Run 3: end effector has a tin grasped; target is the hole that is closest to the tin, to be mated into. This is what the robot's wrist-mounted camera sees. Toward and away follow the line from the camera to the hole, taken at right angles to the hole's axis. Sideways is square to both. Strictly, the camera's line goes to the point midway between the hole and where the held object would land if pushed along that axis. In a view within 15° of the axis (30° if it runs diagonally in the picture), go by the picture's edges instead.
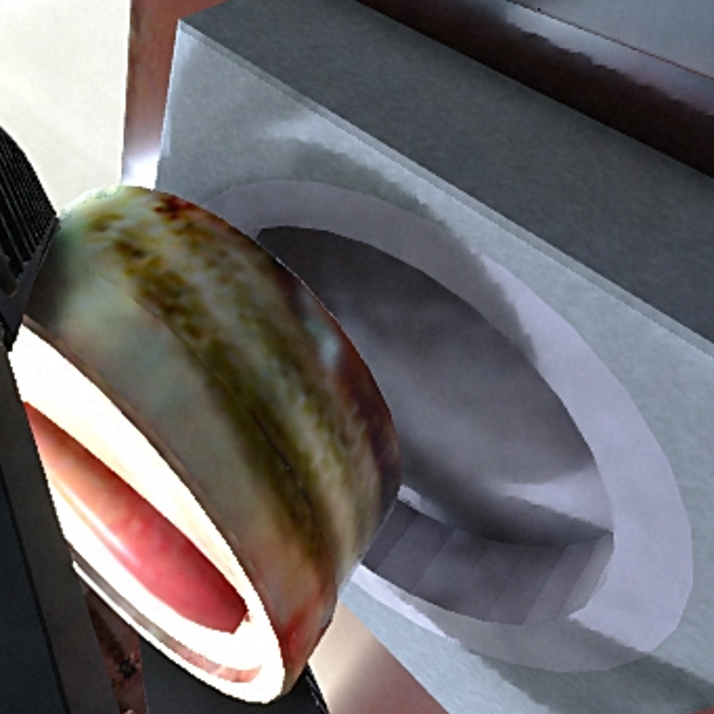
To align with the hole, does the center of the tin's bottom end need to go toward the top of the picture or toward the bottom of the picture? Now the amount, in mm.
down, 25.0 mm

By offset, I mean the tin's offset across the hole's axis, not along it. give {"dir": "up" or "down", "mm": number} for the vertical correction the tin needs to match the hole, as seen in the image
{"dir": "down", "mm": 25.0}

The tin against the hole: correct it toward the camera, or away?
toward the camera

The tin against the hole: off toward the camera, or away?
away

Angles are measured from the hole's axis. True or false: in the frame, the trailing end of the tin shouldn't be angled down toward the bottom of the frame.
True

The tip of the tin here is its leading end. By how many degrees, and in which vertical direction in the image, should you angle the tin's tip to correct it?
5.7° down

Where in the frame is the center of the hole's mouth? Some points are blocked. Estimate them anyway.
(352, 424)

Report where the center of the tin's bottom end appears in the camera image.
(201, 364)

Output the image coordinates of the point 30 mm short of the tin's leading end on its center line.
(85, 481)

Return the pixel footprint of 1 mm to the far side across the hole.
3.3

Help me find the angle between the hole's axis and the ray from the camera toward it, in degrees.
55.4°

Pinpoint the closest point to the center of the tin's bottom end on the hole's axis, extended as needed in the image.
(311, 468)

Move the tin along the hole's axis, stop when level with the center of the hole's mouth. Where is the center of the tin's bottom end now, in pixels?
(244, 330)

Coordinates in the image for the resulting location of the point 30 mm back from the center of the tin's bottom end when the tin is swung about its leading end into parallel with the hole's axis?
(74, 466)
